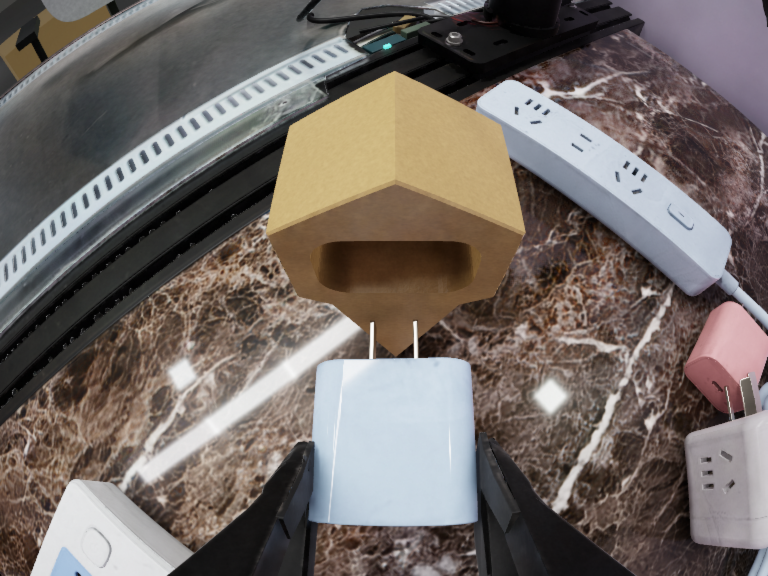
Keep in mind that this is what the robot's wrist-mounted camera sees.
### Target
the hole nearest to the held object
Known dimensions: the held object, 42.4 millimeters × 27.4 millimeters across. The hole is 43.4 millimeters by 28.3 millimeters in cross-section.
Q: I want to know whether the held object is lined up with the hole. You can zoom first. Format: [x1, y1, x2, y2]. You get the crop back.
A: [250, 156, 670, 576]
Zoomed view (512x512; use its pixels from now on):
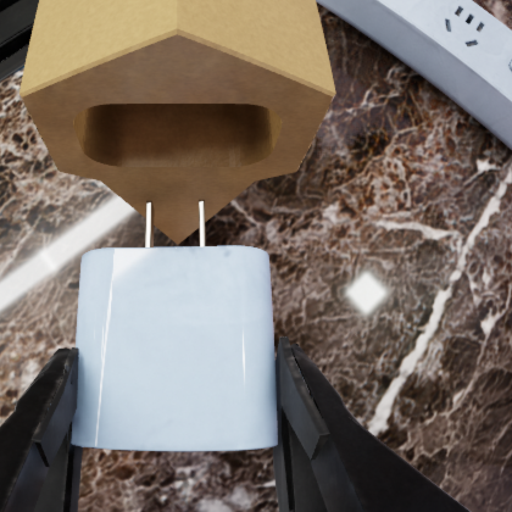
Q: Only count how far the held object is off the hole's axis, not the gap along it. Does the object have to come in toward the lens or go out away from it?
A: in
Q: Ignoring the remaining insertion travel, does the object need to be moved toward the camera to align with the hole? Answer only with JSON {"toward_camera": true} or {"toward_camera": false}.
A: {"toward_camera": true}
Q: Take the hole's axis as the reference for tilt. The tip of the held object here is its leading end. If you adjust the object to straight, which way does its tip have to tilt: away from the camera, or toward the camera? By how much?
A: Toward the camera, 4 degrees
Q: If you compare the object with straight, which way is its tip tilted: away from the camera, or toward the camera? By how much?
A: Away from the camera, 4 degrees
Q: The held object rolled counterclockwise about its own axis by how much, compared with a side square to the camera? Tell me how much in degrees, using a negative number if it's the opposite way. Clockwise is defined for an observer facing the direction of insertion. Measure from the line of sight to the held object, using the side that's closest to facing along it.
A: 3
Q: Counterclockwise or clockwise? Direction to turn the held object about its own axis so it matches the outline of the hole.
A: Clockwise
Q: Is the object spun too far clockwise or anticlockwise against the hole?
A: anticlockwise
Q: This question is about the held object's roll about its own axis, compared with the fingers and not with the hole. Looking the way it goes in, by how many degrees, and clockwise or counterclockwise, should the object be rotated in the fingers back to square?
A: It should be rotated 4° clockwise back to square.
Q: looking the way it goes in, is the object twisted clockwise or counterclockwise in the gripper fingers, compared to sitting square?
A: counterclockwise
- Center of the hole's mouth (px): (177, 139)
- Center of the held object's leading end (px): (175, 203)
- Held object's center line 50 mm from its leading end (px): (175, 412)
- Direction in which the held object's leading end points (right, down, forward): [0.01, -0.87, 0.49]
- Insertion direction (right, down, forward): [0.01, -0.90, 0.44]
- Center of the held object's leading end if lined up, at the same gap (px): (177, 168)
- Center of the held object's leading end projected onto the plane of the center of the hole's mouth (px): (176, 177)
